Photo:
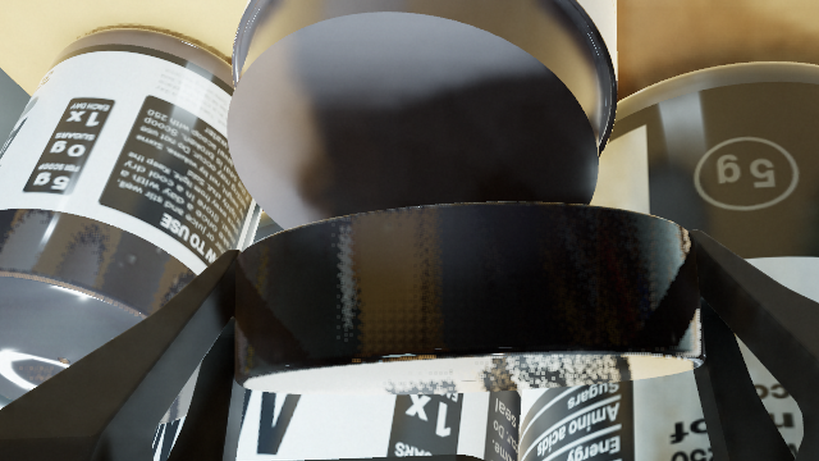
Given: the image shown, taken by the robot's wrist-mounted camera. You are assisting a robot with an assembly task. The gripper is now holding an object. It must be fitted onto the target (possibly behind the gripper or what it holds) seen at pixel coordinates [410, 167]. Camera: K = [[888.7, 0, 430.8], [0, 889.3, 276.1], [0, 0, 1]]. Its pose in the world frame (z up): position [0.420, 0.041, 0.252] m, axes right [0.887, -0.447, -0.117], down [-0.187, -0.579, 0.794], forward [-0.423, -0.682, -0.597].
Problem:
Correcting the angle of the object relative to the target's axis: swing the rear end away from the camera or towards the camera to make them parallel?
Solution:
Towards
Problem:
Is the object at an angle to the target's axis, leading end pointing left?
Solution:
Yes
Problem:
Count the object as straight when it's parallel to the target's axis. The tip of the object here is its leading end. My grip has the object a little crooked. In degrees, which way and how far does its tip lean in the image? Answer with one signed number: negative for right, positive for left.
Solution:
10.8°
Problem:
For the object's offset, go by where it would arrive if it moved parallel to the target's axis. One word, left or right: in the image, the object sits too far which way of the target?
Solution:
right
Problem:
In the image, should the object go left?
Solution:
Yes
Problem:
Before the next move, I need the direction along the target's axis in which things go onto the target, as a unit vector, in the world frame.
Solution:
[0.00, 0.00, -1.00]
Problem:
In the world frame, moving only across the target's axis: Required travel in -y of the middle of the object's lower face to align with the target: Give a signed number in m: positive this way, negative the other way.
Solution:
-0.007
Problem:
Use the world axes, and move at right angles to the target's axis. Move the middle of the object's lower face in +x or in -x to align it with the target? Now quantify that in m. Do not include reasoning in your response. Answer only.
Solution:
-x, 0.013 m
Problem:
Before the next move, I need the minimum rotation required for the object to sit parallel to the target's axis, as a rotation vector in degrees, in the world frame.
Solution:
[-27, 4, 0]
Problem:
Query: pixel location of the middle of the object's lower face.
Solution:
[462, 262]
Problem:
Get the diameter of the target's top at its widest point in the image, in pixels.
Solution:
377 px
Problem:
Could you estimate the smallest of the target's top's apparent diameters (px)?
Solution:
263 px
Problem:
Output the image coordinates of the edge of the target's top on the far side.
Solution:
[398, 277]
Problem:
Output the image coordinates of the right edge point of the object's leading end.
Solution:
[682, 255]
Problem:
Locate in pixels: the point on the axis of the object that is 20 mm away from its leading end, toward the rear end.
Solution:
[467, 358]
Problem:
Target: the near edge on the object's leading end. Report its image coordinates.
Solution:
[509, 200]
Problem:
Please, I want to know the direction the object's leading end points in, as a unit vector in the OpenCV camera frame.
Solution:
[-0.04, -0.98, 0.19]
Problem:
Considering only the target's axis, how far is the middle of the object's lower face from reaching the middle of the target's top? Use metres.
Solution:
0.025 m
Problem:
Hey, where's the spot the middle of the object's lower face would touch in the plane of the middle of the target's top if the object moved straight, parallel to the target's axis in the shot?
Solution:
[473, 173]
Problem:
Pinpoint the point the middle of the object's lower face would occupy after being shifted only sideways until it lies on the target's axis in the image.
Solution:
[394, 255]
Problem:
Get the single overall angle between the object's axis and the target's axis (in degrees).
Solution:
27.5°
